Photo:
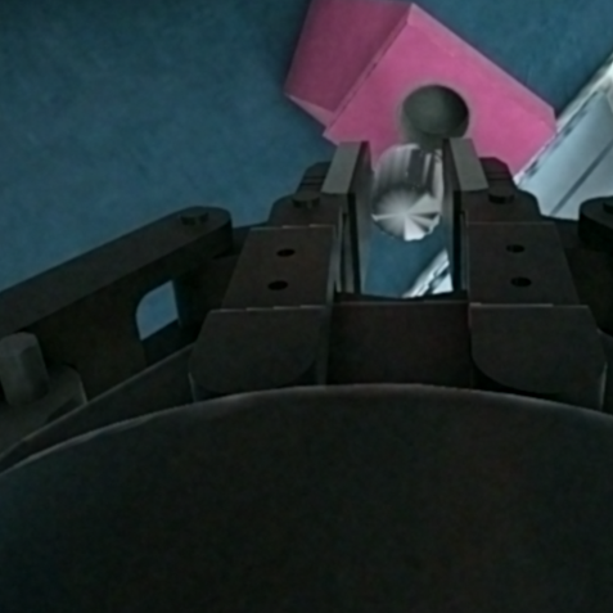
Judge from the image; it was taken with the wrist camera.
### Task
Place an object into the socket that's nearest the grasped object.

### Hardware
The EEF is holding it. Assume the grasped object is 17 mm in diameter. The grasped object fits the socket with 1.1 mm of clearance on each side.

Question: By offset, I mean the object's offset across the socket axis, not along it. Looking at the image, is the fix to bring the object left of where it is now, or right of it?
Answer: The fix is to bring it right.
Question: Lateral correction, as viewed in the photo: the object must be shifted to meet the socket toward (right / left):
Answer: Right
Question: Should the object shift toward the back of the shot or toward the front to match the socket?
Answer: Toward the front
